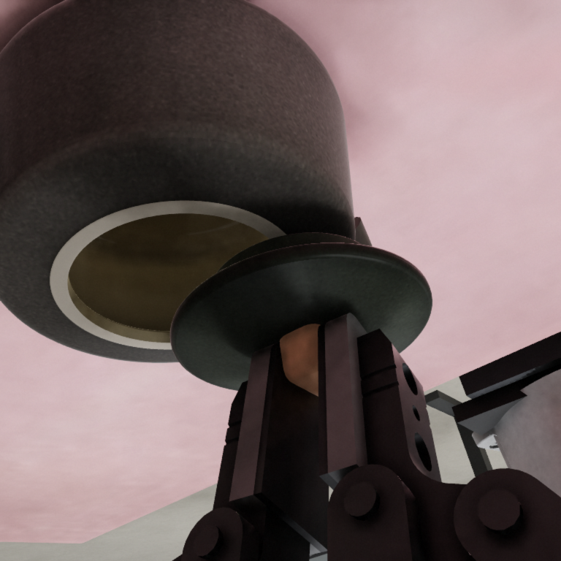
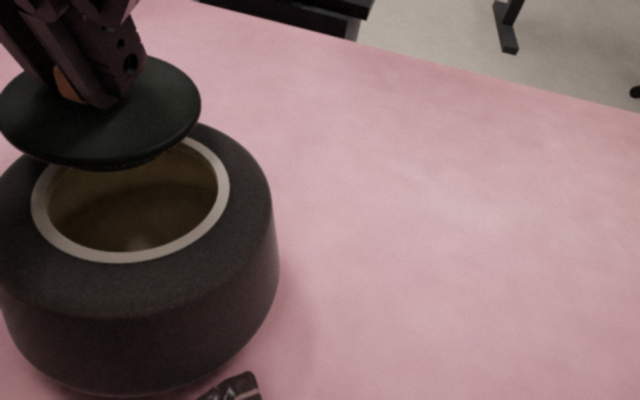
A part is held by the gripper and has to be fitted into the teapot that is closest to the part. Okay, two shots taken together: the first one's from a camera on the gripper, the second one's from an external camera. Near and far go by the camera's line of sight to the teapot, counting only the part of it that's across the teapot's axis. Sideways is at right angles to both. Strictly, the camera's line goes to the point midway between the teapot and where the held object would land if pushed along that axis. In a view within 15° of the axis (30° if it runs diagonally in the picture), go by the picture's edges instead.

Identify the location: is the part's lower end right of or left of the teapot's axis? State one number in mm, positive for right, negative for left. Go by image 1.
27
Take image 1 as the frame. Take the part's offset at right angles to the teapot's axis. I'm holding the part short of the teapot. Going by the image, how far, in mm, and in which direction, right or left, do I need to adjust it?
27 mm, left
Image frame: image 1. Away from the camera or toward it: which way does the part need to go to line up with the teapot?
toward
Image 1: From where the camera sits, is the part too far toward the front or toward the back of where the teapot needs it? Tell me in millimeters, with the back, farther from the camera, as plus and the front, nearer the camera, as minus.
+4 mm
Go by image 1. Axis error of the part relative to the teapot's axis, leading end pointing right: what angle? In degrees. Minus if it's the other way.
1
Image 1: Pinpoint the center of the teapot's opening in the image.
(181, 288)
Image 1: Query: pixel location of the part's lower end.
(294, 289)
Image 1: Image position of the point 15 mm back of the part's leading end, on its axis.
(305, 342)
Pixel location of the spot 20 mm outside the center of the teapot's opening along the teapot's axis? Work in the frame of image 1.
(187, 363)
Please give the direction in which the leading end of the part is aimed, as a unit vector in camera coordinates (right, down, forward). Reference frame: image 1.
[-0.14, -0.80, 0.58]
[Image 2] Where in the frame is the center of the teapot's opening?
(136, 186)
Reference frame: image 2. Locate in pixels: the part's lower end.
(112, 130)
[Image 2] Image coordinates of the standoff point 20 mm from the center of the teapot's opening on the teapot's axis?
(125, 137)
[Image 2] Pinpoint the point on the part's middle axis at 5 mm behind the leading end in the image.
(109, 118)
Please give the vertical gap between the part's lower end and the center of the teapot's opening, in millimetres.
2
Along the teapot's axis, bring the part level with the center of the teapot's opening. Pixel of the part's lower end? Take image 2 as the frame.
(113, 135)
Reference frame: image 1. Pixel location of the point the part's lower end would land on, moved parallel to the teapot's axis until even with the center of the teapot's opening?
(292, 281)
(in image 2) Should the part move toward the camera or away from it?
toward
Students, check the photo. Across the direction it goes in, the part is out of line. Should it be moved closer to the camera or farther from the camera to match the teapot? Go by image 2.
Closer
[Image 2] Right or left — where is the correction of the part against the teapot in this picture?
Right
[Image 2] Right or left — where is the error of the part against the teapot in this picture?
Left
